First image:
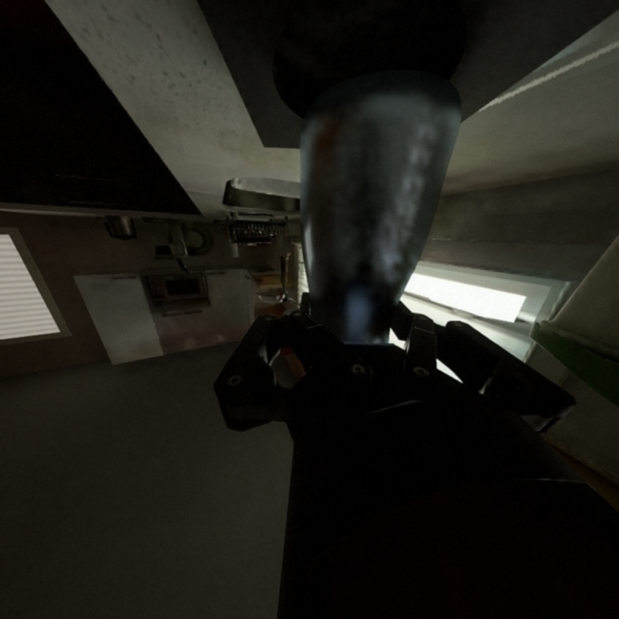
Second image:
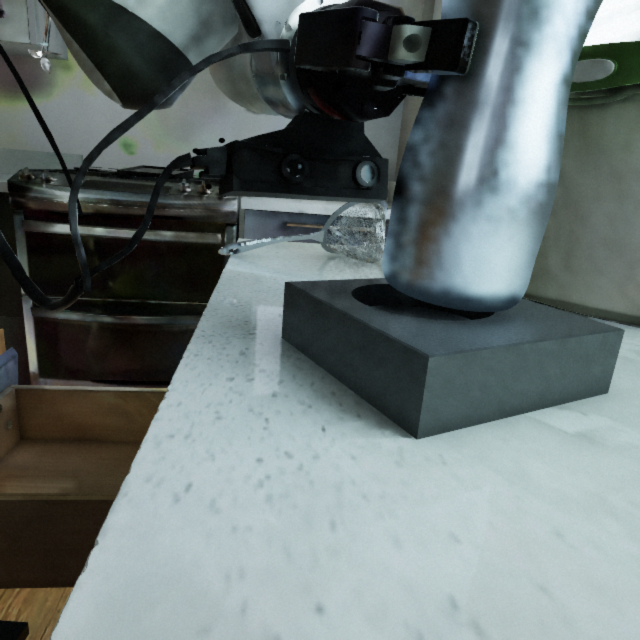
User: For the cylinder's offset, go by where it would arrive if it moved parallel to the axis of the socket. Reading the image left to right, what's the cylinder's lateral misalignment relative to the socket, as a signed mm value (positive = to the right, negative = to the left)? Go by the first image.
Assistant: +10.1 mm

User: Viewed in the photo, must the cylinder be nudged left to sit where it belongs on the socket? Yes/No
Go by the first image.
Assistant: Yes

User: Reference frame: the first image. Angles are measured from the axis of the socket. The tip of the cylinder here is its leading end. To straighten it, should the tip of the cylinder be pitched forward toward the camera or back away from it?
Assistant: The tip should be pitched back away from the camera.

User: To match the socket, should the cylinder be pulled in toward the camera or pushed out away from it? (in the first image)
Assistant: Pulled in

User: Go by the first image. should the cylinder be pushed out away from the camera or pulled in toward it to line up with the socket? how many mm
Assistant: pulled in toward the camera, 10.5 mm

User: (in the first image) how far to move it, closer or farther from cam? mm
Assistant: closer, 10.5 mm
